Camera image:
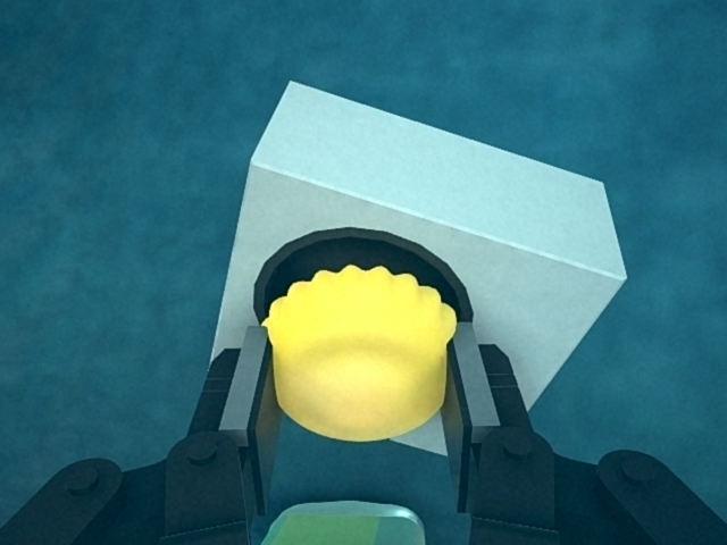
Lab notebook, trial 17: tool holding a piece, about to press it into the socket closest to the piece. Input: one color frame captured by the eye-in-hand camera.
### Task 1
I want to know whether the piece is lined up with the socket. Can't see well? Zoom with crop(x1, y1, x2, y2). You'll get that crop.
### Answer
crop(160, 110, 520, 470)
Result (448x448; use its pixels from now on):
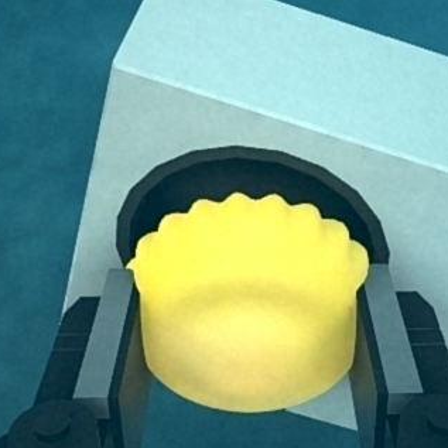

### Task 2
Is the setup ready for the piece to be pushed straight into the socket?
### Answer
No. Swing the piece's back end 7° left, pivoting on its leading end. Move the piece 0.6 mm left and 1.9 mm toward the camera. Then slide it straight in.

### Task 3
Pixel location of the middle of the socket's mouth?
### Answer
(250, 257)

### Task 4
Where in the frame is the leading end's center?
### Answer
(249, 277)

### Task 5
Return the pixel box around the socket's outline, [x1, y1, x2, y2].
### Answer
[129, 157, 375, 338]

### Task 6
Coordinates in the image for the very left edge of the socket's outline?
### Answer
(128, 233)

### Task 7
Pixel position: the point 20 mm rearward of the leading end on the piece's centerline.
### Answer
(249, 360)

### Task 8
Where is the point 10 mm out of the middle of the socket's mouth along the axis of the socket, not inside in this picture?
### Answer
(243, 294)

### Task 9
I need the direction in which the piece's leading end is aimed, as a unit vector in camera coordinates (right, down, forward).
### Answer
[0.00, -0.64, 0.76]

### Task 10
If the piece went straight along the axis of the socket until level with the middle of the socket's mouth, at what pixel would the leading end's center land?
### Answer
(252, 264)
